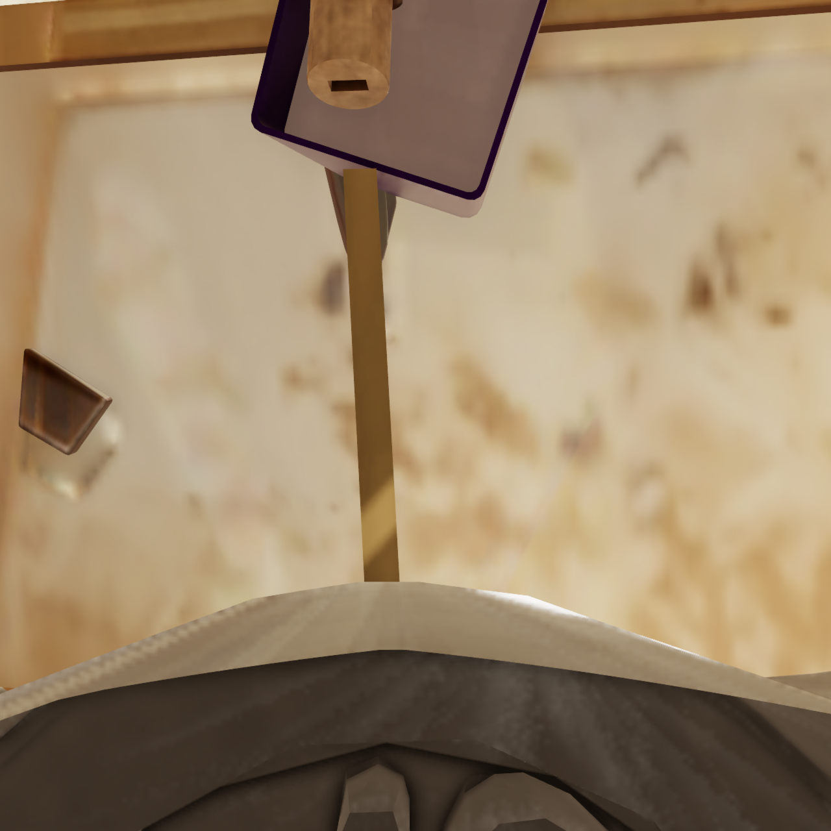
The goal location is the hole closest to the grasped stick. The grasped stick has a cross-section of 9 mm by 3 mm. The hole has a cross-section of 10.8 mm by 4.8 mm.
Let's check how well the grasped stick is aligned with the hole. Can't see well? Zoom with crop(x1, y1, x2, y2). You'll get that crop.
crop(190, 0, 500, 310)
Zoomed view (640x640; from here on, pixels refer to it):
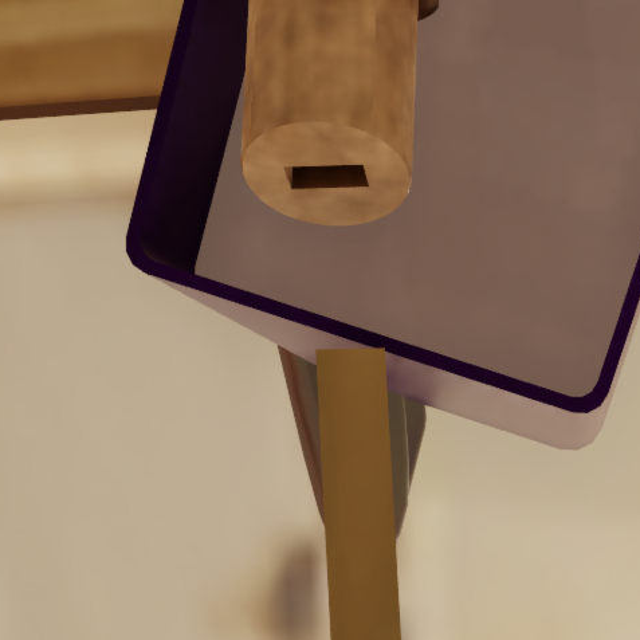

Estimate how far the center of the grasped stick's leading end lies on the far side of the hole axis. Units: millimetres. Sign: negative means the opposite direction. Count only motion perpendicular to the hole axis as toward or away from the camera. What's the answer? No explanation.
-2.4

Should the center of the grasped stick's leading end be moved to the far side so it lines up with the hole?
Yes

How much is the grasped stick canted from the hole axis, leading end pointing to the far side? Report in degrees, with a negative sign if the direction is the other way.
-1

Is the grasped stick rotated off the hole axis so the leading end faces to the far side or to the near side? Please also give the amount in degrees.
Near side, 1°

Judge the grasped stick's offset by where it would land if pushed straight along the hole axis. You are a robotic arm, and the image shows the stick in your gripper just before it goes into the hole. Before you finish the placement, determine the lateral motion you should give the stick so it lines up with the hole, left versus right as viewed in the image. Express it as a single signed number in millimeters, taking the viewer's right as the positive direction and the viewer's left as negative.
-4.2 mm

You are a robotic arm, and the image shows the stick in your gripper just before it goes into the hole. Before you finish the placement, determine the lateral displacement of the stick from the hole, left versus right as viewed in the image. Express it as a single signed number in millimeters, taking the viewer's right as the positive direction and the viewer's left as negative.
+4.2 mm

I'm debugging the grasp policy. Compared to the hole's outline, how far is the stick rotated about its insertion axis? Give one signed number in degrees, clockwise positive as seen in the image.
10°

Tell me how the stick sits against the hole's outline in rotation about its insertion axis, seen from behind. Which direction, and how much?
Clockwise, 10 degrees

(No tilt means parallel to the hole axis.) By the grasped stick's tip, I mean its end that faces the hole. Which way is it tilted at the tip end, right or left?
left

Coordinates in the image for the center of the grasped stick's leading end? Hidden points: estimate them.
(350, 354)

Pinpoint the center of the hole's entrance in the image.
(326, 177)

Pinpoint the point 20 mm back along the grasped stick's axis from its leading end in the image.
(358, 502)

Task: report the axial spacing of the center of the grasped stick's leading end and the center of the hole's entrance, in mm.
25.9 mm

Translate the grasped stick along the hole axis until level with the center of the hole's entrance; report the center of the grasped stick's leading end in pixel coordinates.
(358, 169)
